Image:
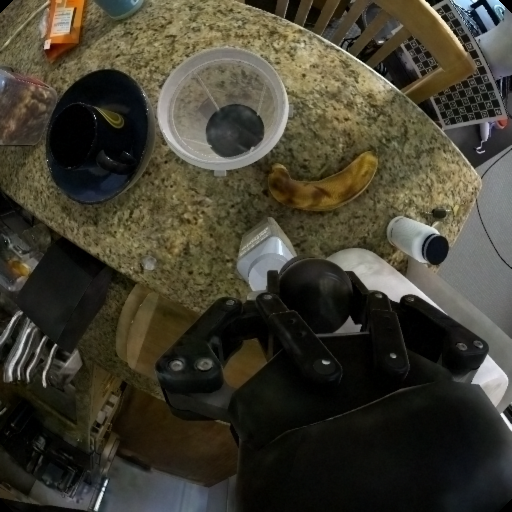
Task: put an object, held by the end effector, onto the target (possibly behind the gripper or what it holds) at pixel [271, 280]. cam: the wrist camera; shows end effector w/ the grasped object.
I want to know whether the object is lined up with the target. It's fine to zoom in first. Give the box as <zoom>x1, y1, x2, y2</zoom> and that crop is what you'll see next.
<zoom>200, 200, 380, 380</zoom>
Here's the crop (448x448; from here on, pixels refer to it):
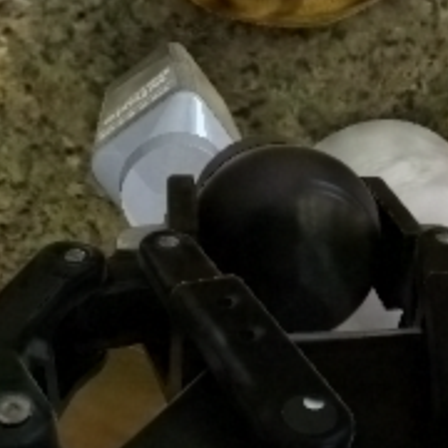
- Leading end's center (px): (266,210)
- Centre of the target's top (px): (177,199)
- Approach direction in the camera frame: [0.00, -0.32, 0.95]
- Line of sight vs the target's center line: 25°
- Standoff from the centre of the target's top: 0.0369 m
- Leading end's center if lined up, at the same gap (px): (184,249)
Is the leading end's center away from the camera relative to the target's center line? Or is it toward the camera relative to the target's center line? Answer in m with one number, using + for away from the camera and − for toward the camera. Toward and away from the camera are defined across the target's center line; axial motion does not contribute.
-0.0053
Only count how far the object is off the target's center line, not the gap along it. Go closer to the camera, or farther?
Farther.
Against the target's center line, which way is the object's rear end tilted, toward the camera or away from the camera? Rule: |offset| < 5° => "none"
Toward
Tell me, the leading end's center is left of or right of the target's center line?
Right
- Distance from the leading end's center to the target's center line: 0.0278 m
